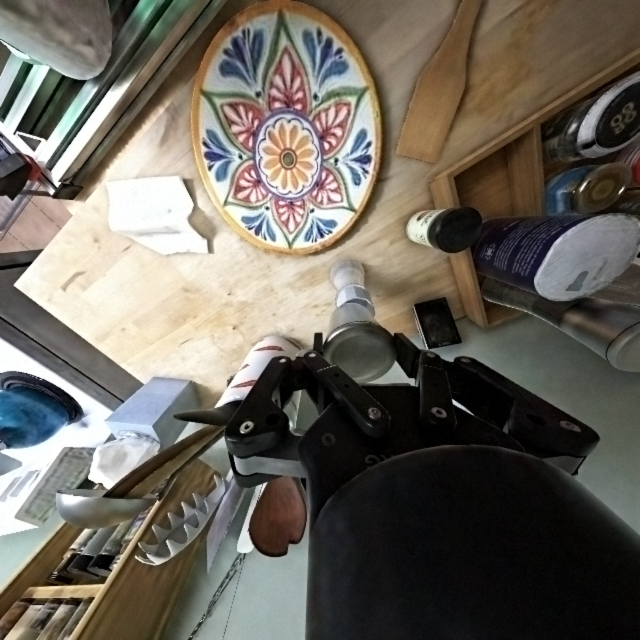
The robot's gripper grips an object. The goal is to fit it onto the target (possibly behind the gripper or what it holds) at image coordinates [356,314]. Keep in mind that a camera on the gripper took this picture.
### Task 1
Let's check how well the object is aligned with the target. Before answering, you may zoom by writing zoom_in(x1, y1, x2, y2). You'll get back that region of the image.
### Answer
zoom_in(290, 270, 390, 370)
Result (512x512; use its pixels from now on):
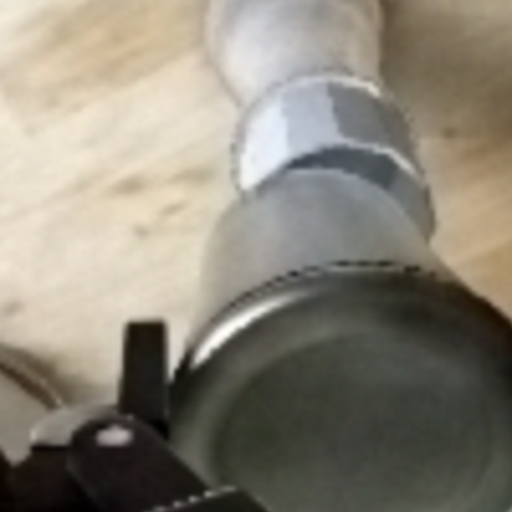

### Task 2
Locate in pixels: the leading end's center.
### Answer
(307, 266)

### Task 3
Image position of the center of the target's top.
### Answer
(339, 228)

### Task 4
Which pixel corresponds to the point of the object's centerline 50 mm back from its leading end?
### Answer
(342, 404)

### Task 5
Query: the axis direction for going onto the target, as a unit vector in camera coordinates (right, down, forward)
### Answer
[0.06, -0.47, 0.88]

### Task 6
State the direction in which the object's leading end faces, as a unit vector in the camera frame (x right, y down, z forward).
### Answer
[0.02, -0.48, 0.88]

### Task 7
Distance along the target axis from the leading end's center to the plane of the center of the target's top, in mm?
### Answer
4 mm

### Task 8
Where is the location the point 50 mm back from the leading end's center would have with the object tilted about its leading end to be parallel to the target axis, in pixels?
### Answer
(330, 403)

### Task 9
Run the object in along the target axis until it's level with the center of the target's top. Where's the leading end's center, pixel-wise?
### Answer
(306, 257)

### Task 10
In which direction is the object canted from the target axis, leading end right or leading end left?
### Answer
Left

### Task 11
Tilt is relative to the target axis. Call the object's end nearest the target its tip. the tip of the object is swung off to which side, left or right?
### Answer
left

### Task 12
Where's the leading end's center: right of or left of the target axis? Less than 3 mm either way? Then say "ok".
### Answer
Left

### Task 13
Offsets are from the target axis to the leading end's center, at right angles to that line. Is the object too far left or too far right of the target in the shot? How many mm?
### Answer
Left, 9 mm

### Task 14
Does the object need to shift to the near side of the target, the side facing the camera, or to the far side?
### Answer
near

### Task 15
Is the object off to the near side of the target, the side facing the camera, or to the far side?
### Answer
far
